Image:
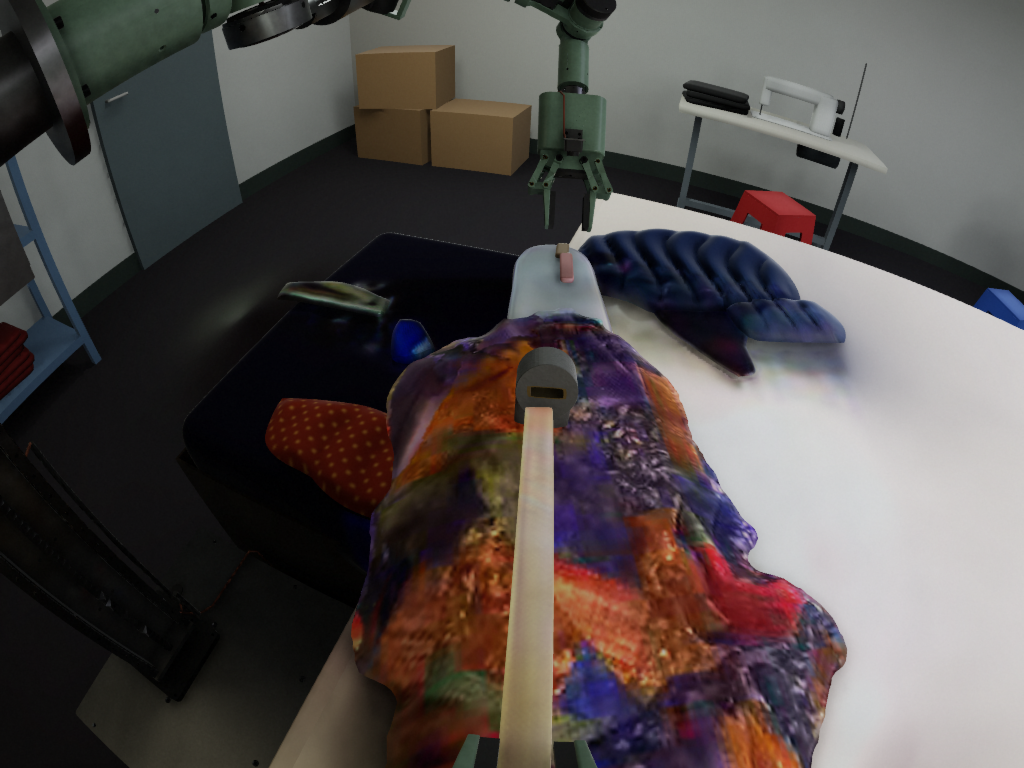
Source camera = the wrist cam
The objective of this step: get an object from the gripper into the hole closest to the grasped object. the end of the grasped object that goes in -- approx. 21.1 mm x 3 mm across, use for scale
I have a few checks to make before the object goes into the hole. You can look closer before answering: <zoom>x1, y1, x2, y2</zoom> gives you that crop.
<zoom>490, 360, 600, 470</zoom>
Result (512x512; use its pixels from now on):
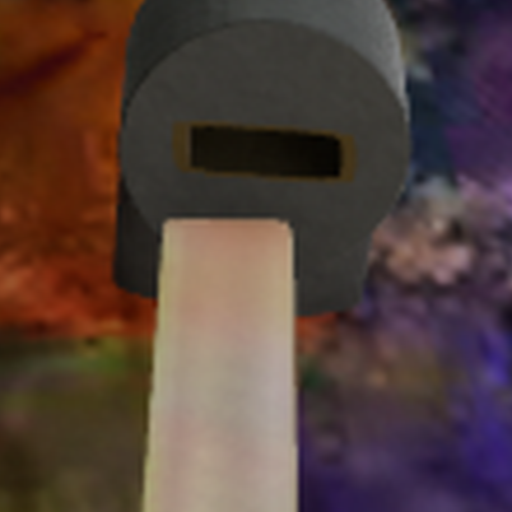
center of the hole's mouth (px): (264, 152)
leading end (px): (229, 224)
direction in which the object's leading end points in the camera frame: [0.06, -0.49, 0.87]
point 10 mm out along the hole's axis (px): (265, 182)
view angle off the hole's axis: 30 deg
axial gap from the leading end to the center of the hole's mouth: 21.1 mm
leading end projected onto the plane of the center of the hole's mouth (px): (229, 159)
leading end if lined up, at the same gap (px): (265, 216)

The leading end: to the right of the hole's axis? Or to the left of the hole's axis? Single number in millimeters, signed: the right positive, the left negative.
-6.0

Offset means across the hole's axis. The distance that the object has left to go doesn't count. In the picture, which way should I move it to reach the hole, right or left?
right

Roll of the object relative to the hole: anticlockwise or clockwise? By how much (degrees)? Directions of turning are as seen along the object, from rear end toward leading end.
anticlockwise, 3 deg

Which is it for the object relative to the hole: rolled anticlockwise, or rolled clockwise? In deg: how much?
anticlockwise, 3 deg

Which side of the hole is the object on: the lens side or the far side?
the far side

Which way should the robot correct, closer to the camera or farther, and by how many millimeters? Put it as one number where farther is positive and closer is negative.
-1.4 mm
